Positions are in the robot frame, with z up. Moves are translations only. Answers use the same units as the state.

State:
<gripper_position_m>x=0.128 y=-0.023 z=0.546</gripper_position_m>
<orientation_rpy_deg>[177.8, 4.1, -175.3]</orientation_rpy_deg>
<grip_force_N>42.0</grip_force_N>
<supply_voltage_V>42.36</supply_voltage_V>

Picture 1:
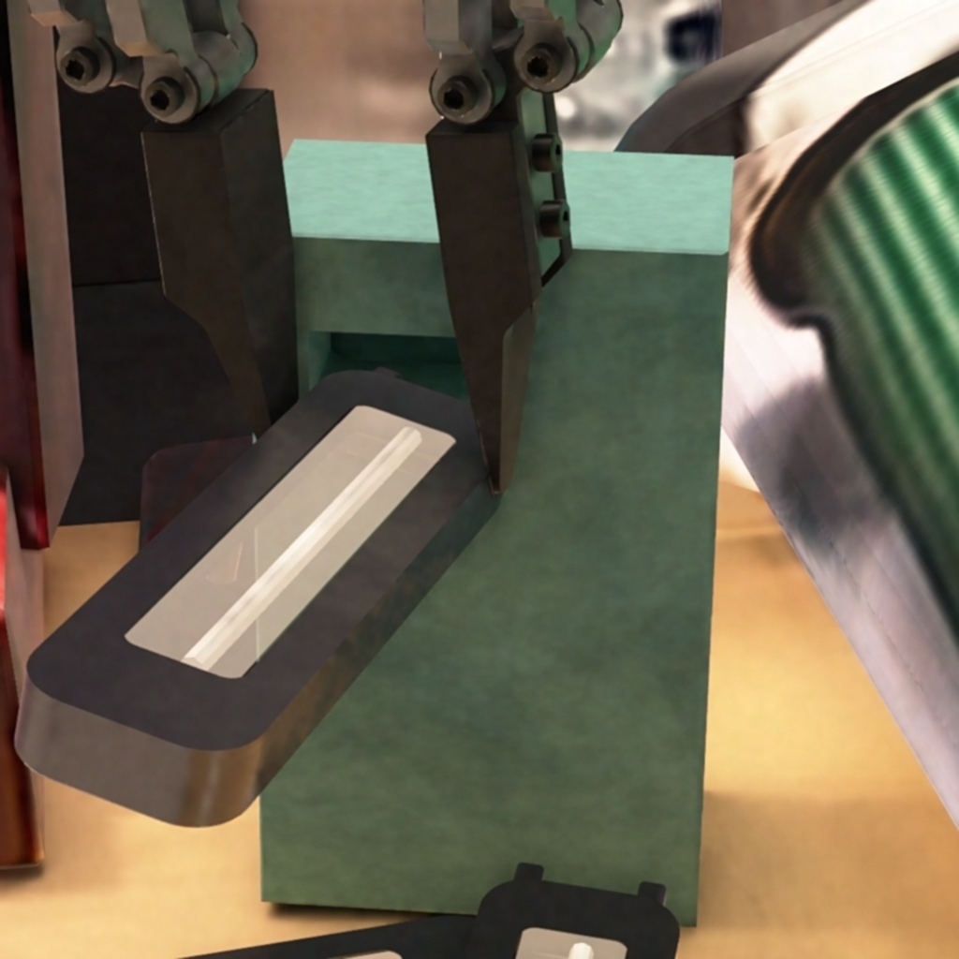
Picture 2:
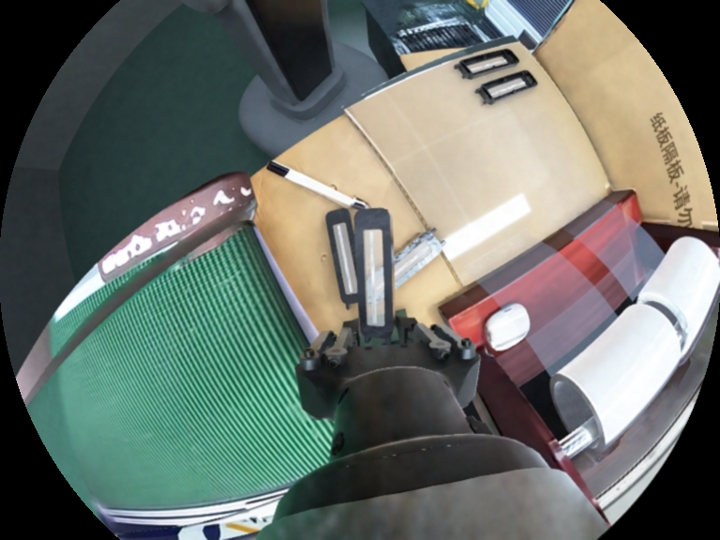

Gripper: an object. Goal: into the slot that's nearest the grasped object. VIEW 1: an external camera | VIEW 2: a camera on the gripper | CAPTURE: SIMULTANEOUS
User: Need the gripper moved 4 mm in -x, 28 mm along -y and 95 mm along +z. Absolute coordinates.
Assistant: x=0.124 y=-0.051 z=0.641
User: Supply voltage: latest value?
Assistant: 42.36 V
